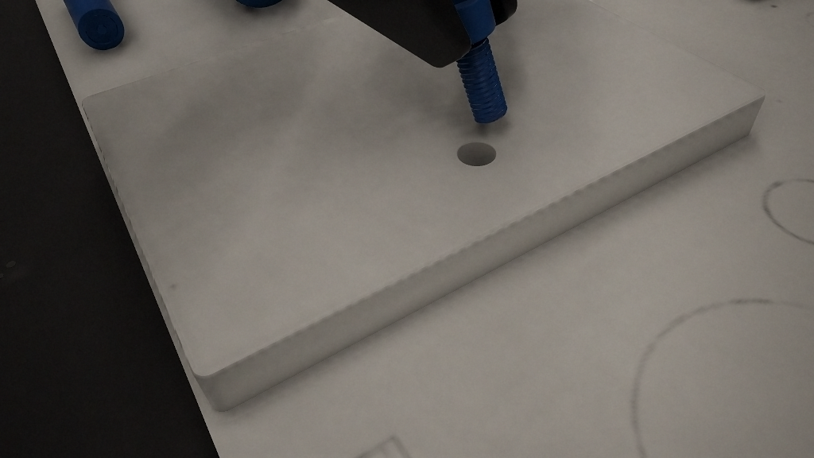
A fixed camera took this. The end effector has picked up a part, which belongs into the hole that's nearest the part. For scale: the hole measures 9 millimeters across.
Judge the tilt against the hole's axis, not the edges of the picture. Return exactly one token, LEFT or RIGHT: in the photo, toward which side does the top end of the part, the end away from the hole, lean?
LEFT

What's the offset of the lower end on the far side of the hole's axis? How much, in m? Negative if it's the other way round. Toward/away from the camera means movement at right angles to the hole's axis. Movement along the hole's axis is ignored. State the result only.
0.0077

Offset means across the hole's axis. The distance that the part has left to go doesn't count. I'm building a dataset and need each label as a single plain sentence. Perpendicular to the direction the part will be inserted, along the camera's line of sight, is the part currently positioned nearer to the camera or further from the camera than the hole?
It is positioned further from the camera.

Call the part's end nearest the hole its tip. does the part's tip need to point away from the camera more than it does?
yes

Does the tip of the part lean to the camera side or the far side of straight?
It leans to the camera side, by 6°.
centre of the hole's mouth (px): [476, 153]
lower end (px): [491, 115]
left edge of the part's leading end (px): [474, 119]
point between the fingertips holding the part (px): [479, 39]
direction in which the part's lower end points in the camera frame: [0.33, 0.74, 0.58]

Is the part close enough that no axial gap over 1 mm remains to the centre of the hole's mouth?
no
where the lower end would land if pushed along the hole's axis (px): [490, 133]
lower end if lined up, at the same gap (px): [477, 134]
